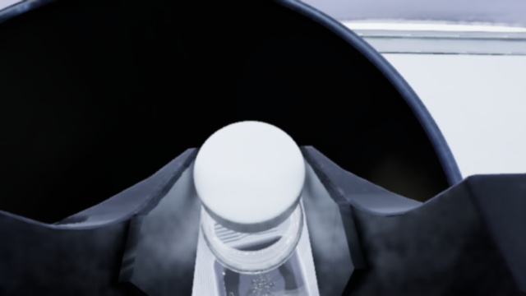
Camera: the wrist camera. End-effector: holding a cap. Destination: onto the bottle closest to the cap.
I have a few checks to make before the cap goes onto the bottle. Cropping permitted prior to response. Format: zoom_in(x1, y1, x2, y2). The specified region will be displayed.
zoom_in(140, 86, 350, 296)
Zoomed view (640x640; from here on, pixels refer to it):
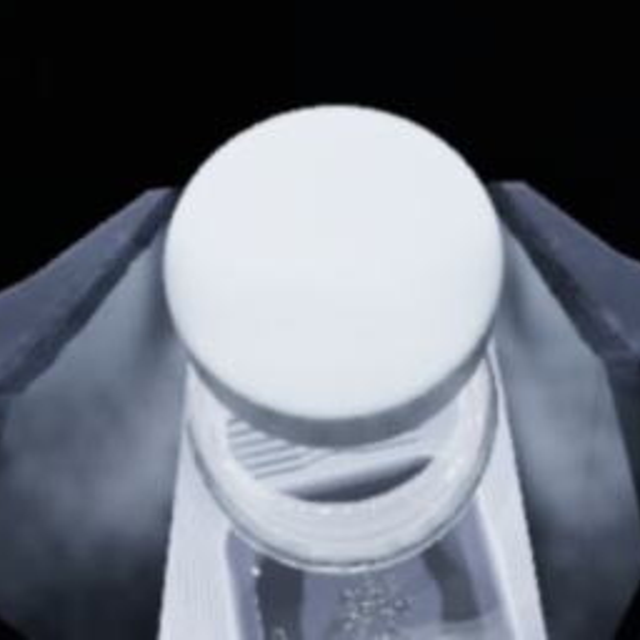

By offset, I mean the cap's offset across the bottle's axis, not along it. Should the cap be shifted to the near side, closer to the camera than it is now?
Yes

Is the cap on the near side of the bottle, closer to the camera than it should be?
No

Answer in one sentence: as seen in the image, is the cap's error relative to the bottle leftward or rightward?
Its error is rightward.

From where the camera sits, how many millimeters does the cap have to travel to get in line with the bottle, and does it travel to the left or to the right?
1 mm, to the left

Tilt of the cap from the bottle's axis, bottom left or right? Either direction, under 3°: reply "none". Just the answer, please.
none
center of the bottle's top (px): [335, 369]
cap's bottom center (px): [337, 290]
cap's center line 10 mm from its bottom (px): [334, 257]
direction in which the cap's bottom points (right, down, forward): [0.01, 0.46, 0.89]
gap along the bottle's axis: 0 mm
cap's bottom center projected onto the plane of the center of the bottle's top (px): [337, 291]
